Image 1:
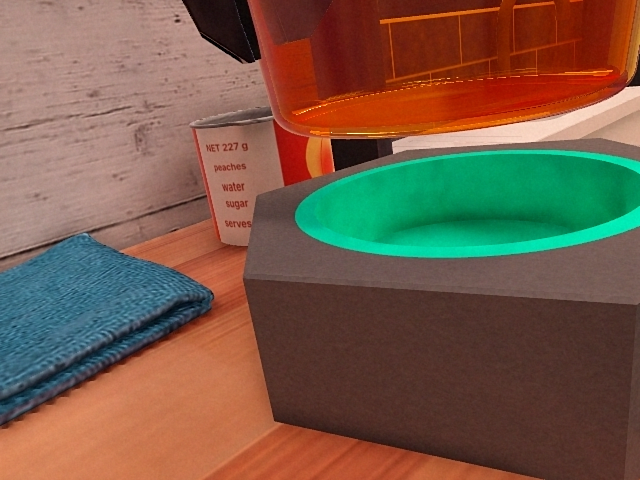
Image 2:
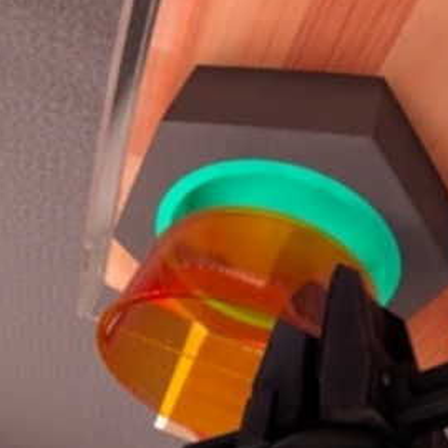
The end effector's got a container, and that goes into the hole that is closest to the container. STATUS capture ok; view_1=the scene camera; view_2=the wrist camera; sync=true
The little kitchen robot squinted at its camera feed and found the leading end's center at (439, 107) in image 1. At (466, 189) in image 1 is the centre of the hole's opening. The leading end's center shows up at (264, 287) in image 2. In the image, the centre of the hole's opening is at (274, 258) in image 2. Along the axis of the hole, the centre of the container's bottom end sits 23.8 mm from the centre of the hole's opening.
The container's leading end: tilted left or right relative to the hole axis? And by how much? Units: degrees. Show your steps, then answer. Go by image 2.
Leading end at (264, 287)
30 mm back along its center line: (240, 361)
If it were straight, that would be at (241, 362)
The difference has a component of 1.3 px left
At about 3.29 px/mm, that's 1.3 / 3.29 = 0.4 mm
Its rear end leans asin(0.4 / 30) = 1° that way, so its leading end points right
So: right, 1 degree

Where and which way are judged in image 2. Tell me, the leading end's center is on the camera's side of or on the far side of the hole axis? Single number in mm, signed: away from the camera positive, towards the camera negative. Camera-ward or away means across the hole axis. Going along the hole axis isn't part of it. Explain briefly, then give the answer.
Image 2: leading end at (264, 287), hole at (274, 258)
Image 1: leading end at (439, 107), hole at (466, 189)
Let g be the gap along the axis, d the offset away from image 2's camera, and s the offset to the right in image 2
s ≈ -0.3 mm
In image 2 it looks 10.3 mm out along the axis: 0.76 g + 0.64 d = 10.3
In image 1 it looks 19.9 mm out along the axis: 0.96 g + 0.24 d + 0.12 s = 19.9
Solving: g = 23.8 mm, d = -12.2 mm
So: -12.2

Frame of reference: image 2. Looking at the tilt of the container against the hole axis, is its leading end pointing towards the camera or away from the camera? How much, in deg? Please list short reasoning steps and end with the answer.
Leading end at (264, 287)
30 mm back along its center line: (240, 361)
If it were straight, that would be at (241, 362)
The difference has a component of 0.3 px towards the camera
At about 1.63 px/mm, that's 0.3 / 1.63 = 0.2 mm
Its rear end leans asin(0.2 / 30) = 0° that way
So: 0 degrees
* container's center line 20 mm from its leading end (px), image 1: (434, 16)
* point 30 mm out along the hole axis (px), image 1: (461, 73)
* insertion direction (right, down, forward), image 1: [0.15, 0.93, 0.34]
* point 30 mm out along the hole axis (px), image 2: (254, 322)
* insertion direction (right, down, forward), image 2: [0.20, -0.72, 0.67]
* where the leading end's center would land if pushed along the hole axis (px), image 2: (280, 237)
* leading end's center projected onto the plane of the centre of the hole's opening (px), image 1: (446, 202)
